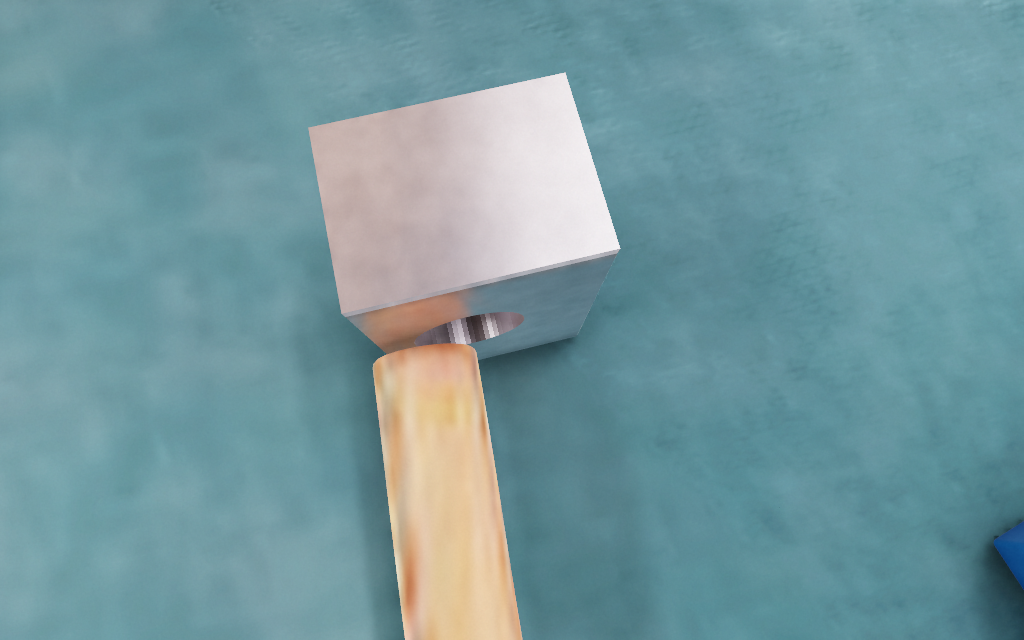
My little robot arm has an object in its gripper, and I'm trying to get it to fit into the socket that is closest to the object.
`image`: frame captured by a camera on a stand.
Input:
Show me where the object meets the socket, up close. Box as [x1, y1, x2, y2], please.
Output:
[190, 210, 620, 640]
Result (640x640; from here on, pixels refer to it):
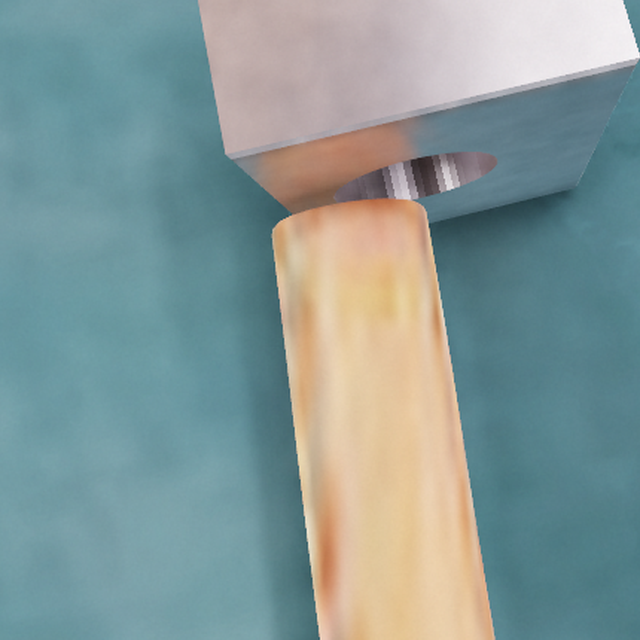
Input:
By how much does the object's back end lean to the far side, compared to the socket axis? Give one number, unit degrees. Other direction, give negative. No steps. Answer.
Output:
1.3
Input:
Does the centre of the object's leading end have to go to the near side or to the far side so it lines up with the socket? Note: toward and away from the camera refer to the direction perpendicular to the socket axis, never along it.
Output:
Near side
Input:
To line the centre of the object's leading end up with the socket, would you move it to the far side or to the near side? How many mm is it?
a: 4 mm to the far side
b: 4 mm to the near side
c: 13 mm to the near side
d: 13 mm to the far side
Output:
b
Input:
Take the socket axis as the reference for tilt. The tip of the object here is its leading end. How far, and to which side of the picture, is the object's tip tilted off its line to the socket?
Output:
3.7° to the right
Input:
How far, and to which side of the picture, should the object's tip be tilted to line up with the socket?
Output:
3.7° to the left
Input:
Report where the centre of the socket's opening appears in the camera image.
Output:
(416,180)
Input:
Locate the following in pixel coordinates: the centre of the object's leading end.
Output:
(348,215)
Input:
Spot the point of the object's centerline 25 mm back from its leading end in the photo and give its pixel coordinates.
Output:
(370,364)
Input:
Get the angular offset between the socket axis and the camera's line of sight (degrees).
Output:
76.2
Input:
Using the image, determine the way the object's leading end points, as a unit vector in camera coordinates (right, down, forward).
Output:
[-0.17, -0.96, 0.23]
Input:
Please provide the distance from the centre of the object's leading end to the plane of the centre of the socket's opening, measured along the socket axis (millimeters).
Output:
2
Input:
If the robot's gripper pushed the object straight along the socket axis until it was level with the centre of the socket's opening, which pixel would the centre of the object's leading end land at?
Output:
(346,202)
